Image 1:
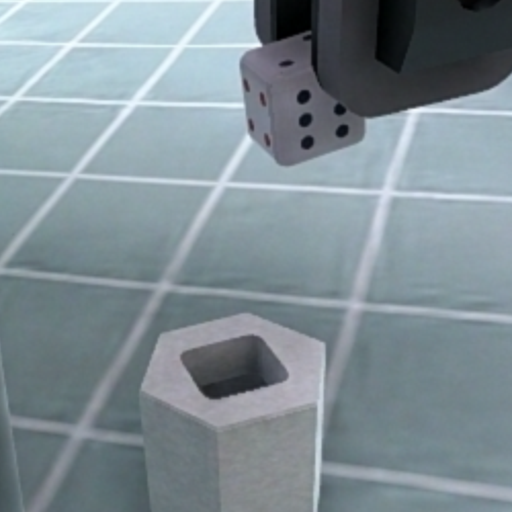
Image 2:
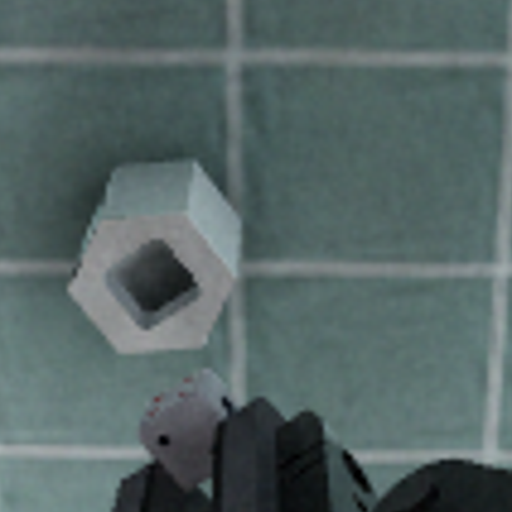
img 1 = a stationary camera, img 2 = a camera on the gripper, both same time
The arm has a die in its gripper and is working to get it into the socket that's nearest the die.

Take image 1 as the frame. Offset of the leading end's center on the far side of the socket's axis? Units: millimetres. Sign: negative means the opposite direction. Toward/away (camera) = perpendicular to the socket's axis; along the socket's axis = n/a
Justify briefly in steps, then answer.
Image 1: leading end at (306, 142), socket at (233, 365)
Image 2: leading end at (199, 413), socket at (151, 285)
Let g be the gap along the axis, d the offset away from image 1's camera, and s the offset to the right in image 1
s ≈ 9.1 mm
In image 1 it looks 26.5 mm out along the axis: 0.81 g + 0.59 d - 0.03 s = 26.5
In image 2 it looks 9.7 mm across the axis (right is positive): 0.91 d + 0.41 s = 9.7
Solving: g = 28.3 mm, d = 6.6 mm
=> +6.6
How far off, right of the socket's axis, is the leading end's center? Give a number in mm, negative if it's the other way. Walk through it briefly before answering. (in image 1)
Leading end at (306, 142), socket at (233, 365)
Gap along the axis ≈ 28.2 mm
Pushed straight in, it lands at (301, 336)
Its miss has a component of 68.4 px right
Scale that way ≈ 7.48 px/mm
Offset = 68.4 / 7.48 = 9.1 mm
=> +9.1
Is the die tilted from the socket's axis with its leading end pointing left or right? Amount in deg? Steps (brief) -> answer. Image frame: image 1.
Leading end at (306, 142)
10 mm back along its center line: (299, 61)
If it were straight, that would be at (308, 59)
The difference has a component of 9.2 px left
At about 9.03 px/mm, that's 9.2 / 9.03 = 1.0 mm
Its tail end leans asin(1.0 / 10) = 6° that way, so its leading end points right
=> 6° right
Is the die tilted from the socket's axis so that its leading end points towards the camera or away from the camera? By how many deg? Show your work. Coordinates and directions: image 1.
If it were straight, the die would be seen about 66° from end-on
It's seen about 64° from end-on
Its tail end leans 66 - 64 = 2° towards the camera, so its leading end points away from the camera
=> 2° away
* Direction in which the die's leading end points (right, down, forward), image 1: [0.22, 0.75, 0.62]
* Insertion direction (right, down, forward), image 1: [0.12, 0.78, 0.61]
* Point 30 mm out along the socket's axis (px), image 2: (135, 369)
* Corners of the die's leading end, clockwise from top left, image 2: (142, 401), (209, 360), (256, 424), (189, 463)
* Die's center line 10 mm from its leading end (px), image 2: (191, 442)
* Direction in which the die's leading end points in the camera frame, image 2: [0.03, -0.19, 0.98]
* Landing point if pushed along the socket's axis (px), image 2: (206, 329)
